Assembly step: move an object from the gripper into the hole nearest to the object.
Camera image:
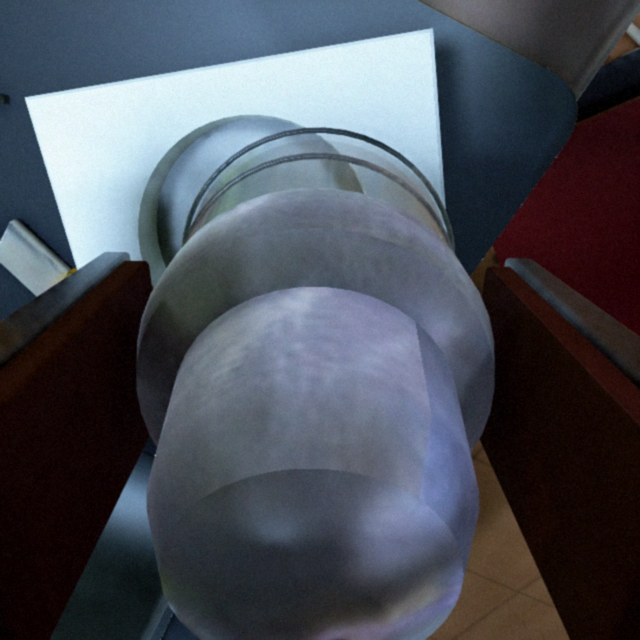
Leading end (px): (317, 270)
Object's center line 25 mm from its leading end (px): (316, 328)
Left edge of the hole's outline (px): (138, 241)
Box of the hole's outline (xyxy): [138, 114, 374, 352]
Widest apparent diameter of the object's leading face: 271 px
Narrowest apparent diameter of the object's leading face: 256 px
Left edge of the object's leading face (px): (183, 270)
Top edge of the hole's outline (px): (251, 114)
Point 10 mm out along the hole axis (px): (250, 250)
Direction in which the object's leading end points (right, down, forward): [0.00, -0.44, 0.90]
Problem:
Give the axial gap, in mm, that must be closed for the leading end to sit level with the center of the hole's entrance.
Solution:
Unclear when looking along the axis: probably 14 to 27 mm. A side view would help.
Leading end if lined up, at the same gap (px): (244, 257)
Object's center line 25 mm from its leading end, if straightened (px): (314, 307)
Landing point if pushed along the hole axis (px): (319, 253)
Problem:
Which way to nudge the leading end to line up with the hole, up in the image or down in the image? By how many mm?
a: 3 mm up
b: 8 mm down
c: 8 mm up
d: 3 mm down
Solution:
a
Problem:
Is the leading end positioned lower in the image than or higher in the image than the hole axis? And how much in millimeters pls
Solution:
3 mm lower
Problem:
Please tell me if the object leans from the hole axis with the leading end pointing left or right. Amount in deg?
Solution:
1° left
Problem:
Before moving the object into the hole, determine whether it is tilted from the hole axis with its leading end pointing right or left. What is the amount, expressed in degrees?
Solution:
1° left
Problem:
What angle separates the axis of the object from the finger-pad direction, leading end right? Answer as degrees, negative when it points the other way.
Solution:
0
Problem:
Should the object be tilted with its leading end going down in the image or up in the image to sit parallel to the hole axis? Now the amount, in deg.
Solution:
8° down
